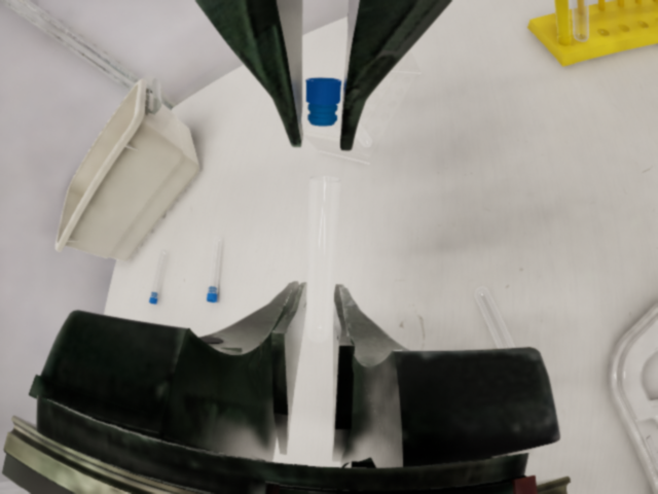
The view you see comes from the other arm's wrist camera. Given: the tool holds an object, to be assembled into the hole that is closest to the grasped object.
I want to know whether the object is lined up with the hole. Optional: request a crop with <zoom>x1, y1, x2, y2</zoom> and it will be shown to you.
<zoom>240, 40, 420, 220</zoom>
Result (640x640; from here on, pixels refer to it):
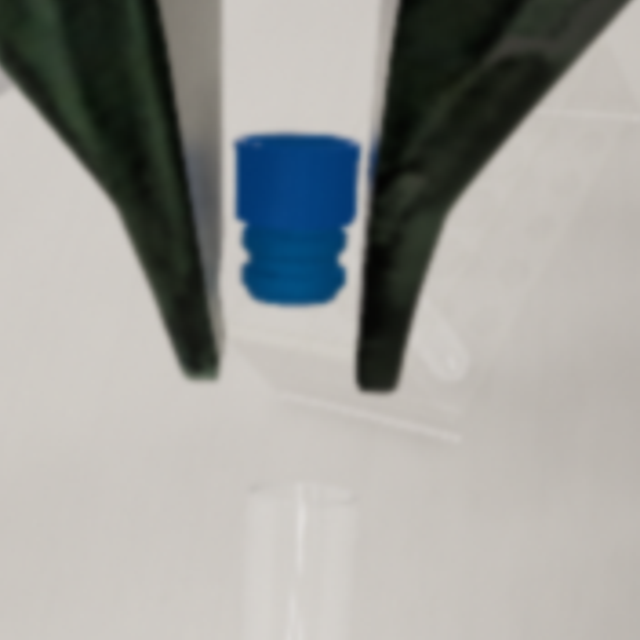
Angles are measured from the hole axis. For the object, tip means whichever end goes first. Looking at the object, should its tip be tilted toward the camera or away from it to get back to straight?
toward
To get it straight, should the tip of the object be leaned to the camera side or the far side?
Lean it 14° to the camera side.
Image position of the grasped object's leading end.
[292, 295]
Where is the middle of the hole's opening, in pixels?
[302, 492]
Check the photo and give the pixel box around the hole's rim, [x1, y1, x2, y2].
[250, 483, 354, 502]
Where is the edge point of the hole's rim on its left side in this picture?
[249, 490]
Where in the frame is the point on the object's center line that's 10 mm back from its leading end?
[295, 203]
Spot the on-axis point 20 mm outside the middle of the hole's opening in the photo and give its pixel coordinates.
[311, 308]
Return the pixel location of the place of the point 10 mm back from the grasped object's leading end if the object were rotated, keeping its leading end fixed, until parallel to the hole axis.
[297, 202]
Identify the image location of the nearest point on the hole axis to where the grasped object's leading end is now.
[311, 296]
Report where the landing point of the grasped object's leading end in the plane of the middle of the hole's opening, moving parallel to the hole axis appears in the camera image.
[283, 491]
